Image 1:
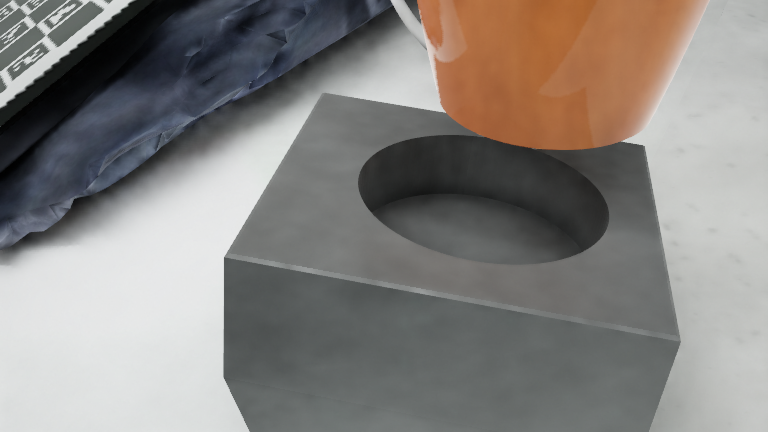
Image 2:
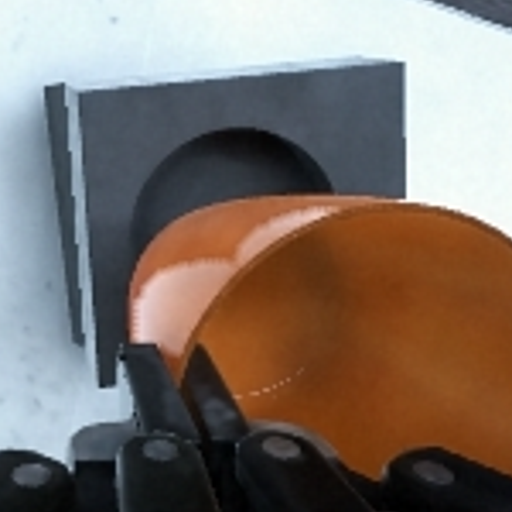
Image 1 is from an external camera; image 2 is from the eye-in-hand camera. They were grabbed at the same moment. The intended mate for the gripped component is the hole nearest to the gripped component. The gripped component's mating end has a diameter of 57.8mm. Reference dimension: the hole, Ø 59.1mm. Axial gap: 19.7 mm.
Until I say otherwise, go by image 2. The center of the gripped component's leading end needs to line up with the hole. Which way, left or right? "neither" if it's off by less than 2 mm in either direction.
Right
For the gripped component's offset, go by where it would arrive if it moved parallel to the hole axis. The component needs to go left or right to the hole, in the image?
Right
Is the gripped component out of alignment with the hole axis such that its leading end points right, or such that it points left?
Left
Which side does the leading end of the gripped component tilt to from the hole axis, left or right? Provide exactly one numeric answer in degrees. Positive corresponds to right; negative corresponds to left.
-5
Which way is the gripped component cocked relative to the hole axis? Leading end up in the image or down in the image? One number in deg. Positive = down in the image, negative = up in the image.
1
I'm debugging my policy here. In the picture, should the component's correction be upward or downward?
Upward
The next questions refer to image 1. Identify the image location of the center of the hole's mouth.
(483, 192)
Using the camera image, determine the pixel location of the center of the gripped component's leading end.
(543, 103)
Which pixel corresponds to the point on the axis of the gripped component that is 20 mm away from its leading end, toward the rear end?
(553, 21)
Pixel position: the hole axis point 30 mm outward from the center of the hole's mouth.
(504, 73)
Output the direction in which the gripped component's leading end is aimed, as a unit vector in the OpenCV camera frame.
[-0.01, 0.85, 0.53]
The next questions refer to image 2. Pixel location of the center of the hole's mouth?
(235, 233)
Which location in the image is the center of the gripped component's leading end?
(219, 297)
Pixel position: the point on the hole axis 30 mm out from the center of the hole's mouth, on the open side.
(270, 262)
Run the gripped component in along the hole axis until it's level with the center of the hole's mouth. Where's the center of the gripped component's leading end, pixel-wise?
(200, 276)
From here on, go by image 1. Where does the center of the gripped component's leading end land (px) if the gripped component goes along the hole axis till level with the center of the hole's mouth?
(528, 177)
